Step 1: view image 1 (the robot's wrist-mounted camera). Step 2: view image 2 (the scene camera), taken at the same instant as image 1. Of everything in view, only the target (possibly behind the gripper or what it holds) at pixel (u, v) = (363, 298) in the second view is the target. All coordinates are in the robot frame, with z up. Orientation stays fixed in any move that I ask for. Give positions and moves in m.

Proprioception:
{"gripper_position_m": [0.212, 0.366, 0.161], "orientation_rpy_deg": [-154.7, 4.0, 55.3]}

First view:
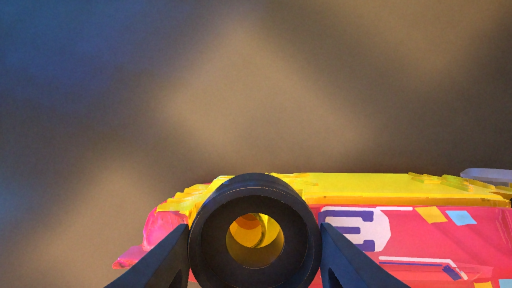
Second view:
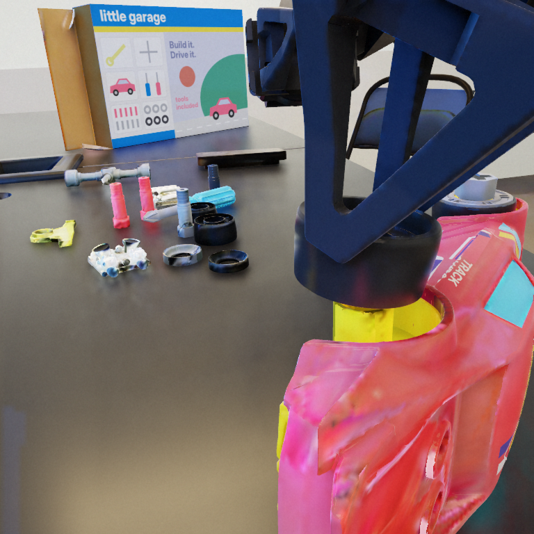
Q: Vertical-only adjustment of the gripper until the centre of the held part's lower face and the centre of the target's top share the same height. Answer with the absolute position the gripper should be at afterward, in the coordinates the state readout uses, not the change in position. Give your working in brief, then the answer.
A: Now at [0.212, 0.366, 0.161]
Move by [0.000, 0.000, -0.004]
x: 0.212 + 0.000 = 0.212
y: 0.366 + 0.000 = 0.366
z: 0.161 - 0.004 = 0.157
So: [0.212, 0.366, 0.157]
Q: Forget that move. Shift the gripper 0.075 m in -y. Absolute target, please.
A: [0.212, 0.291, 0.161]
